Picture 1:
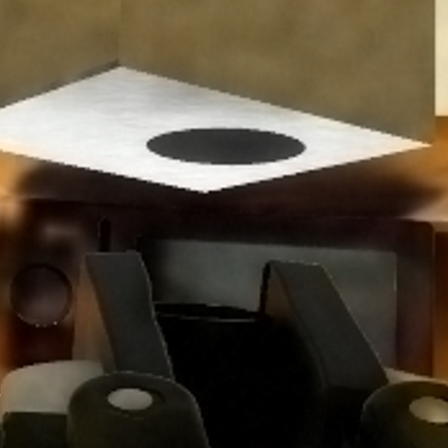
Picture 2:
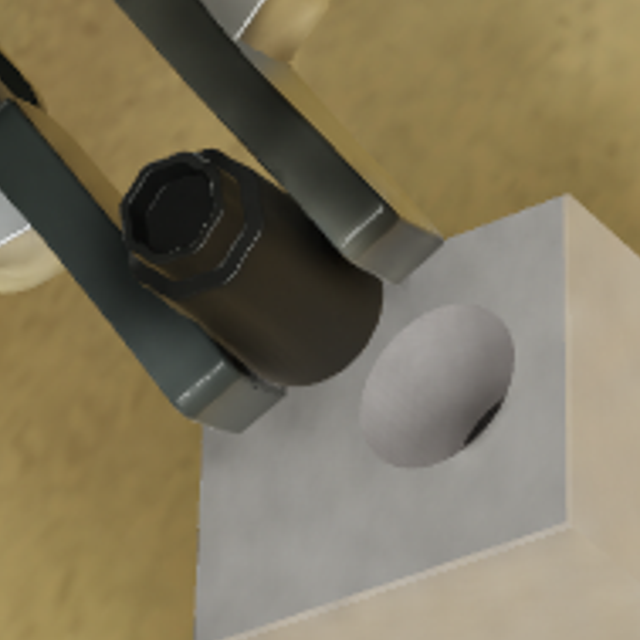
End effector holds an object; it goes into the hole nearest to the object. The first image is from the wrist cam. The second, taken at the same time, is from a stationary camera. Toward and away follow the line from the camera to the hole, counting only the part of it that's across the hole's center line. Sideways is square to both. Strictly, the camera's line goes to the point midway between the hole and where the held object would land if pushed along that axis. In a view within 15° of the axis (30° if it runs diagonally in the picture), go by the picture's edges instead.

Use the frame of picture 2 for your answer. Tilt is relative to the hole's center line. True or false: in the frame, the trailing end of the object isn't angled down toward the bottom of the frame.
False

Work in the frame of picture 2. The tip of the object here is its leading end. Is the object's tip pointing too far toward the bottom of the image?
No

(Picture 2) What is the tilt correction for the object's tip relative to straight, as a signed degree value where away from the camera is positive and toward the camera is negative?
-14°

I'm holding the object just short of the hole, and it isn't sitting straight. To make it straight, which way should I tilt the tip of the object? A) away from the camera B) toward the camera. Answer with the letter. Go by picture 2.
B

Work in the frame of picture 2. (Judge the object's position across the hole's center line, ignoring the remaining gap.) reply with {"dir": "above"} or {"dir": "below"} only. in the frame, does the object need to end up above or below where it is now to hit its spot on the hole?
{"dir": "above"}

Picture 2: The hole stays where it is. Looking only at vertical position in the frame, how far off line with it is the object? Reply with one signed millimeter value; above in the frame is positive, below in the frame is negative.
-2.2 mm

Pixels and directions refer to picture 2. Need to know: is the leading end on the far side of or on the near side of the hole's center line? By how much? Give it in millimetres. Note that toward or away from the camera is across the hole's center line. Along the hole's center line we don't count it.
0.1 mm to the far side
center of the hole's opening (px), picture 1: (225, 147)
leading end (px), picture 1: (202, 311)
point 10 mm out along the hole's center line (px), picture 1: (222, 226)
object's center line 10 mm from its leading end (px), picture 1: (196, 392)
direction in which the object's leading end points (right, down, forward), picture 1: [0.05, -1.00, -0.06]
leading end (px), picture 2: (309, 308)
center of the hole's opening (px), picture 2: (436, 385)
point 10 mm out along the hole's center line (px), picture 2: (382, 340)
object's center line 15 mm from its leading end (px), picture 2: (239, 257)
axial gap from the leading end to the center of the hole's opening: 20.5 mm
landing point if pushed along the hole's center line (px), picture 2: (423, 401)
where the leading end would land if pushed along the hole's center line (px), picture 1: (207, 146)

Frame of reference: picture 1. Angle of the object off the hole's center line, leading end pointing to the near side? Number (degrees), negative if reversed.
14

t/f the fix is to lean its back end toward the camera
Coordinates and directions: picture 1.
true
